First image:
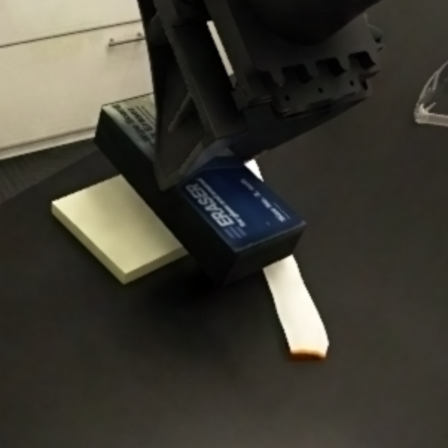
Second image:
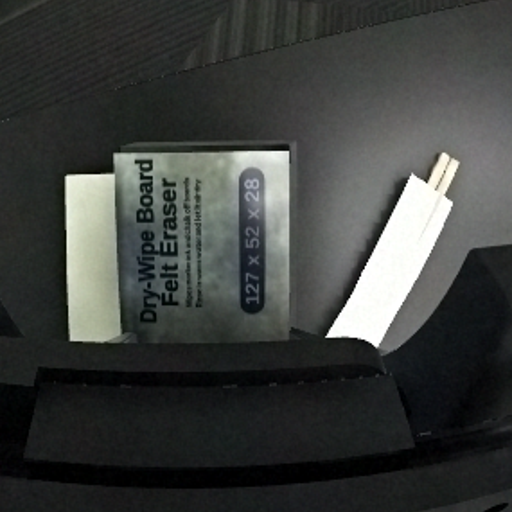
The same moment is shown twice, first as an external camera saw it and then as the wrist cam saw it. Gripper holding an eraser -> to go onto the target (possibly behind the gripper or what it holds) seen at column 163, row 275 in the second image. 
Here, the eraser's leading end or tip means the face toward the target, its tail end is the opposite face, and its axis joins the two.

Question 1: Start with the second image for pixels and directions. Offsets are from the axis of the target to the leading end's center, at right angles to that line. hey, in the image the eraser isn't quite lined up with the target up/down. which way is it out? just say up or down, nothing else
down

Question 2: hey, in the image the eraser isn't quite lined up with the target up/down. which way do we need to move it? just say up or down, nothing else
up

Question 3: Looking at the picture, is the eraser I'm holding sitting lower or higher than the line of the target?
lower

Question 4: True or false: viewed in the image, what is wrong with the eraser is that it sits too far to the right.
True

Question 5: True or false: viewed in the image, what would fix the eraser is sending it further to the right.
False

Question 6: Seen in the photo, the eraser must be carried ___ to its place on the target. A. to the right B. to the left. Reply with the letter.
B

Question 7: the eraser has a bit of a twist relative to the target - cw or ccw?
cw

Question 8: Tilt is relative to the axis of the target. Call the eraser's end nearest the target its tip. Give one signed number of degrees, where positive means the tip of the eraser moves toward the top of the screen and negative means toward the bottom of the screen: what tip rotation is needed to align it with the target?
-10.0

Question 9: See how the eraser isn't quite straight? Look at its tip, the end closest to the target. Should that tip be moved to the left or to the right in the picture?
Right
